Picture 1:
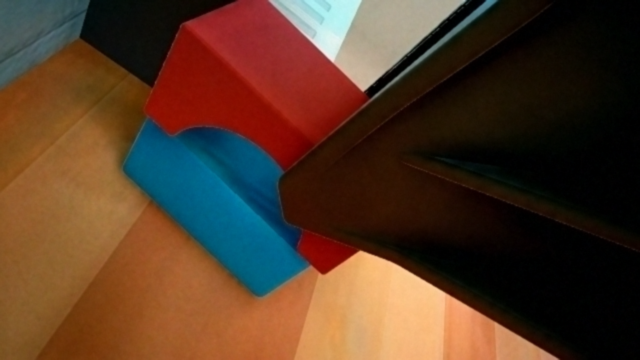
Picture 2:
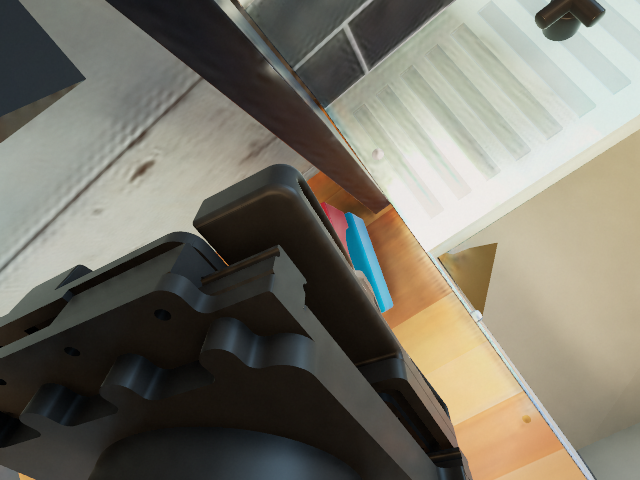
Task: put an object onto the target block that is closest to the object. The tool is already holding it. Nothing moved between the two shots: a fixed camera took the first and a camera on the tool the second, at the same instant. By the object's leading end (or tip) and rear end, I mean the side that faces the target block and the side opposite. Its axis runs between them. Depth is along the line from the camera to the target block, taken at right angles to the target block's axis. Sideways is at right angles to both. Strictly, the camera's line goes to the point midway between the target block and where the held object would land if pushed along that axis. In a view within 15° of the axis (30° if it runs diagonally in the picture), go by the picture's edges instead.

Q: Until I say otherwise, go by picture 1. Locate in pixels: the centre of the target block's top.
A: (262, 161)
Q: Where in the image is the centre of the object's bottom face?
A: (264, 165)
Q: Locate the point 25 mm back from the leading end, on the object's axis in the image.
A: (314, 109)
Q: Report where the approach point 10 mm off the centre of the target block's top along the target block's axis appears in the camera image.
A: (280, 141)
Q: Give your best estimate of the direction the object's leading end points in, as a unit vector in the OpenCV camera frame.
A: [-0.55, 0.51, 0.67]
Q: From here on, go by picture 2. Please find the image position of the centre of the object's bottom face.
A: (336, 273)
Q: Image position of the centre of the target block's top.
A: (342, 269)
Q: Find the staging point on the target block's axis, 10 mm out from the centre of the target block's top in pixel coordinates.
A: (336, 268)
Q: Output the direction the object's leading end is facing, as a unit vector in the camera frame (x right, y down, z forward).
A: [0.38, 0.10, 0.92]
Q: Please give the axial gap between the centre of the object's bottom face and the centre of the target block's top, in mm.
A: 2 mm
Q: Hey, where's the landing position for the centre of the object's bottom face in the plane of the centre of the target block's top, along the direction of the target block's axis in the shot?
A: (338, 273)
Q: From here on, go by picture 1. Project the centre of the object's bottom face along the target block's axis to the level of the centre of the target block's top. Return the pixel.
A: (260, 169)
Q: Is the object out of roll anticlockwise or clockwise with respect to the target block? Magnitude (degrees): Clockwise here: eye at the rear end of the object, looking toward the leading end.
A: anticlockwise, 1 deg
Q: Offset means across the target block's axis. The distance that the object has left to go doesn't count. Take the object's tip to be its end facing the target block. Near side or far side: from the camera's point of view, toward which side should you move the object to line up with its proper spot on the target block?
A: Far side
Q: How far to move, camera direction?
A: 3 mm away from the camera.
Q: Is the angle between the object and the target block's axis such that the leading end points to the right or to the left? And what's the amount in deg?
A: right, 1 deg
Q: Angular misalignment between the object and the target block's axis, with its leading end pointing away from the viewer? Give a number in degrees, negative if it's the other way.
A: 1
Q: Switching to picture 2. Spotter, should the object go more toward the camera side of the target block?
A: Yes
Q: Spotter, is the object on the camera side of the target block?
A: No
